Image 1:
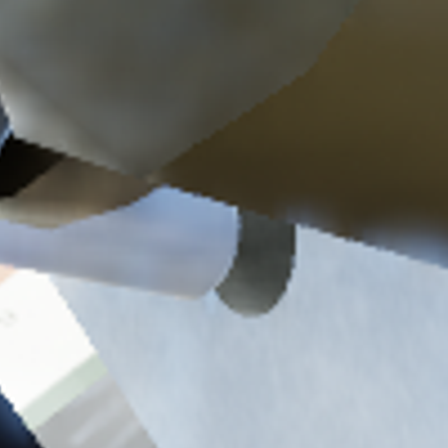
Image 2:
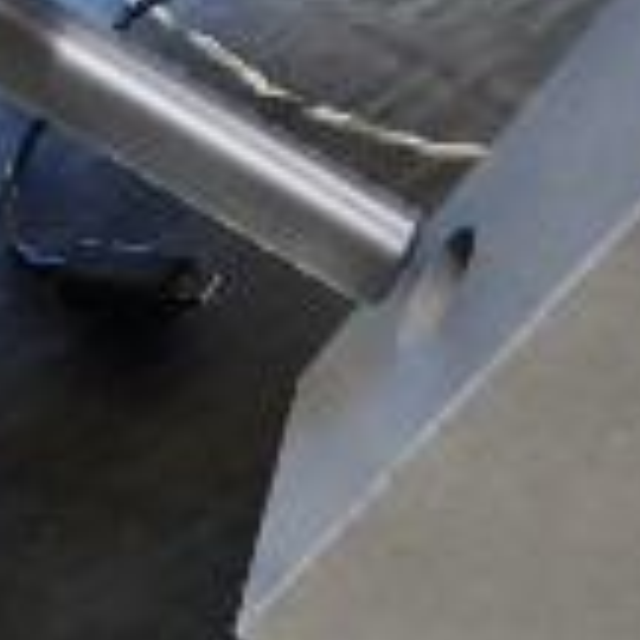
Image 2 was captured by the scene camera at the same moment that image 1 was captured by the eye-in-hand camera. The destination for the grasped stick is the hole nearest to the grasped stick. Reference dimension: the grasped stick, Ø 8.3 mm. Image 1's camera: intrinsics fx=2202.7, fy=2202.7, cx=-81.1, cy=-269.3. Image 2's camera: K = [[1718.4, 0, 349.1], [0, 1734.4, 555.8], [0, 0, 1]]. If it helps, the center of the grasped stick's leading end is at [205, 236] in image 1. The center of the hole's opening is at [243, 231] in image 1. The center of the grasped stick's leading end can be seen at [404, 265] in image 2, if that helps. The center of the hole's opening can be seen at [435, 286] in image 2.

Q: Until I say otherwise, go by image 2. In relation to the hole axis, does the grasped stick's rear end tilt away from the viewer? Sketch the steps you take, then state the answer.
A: If it were straight, the grasped stick would be seen about 76° from end-on
It's seen about 88° from end-on
Its rear end leans 88 - 76 = 12° away from the viewer, so its leading end points toward the viewer
Answer: Yes
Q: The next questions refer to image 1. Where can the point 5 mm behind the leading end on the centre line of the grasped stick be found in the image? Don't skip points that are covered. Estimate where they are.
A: [141, 223]
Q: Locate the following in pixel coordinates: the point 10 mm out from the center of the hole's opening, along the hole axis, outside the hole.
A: [115, 239]
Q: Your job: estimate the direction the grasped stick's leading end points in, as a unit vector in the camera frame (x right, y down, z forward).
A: [0.87, 0.26, 0.42]
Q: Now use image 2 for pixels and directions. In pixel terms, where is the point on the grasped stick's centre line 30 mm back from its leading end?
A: [69, 69]
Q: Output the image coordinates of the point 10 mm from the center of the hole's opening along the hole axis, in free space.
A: [329, 223]
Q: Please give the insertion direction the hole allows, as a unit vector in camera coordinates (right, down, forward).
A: [0.85, 0.44, 0.30]
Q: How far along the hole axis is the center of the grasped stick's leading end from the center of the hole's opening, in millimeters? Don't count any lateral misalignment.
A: 3.1 mm
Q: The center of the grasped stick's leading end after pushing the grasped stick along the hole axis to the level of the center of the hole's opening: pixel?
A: [437, 285]
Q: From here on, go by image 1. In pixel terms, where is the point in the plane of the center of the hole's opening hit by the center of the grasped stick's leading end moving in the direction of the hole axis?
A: [245, 234]
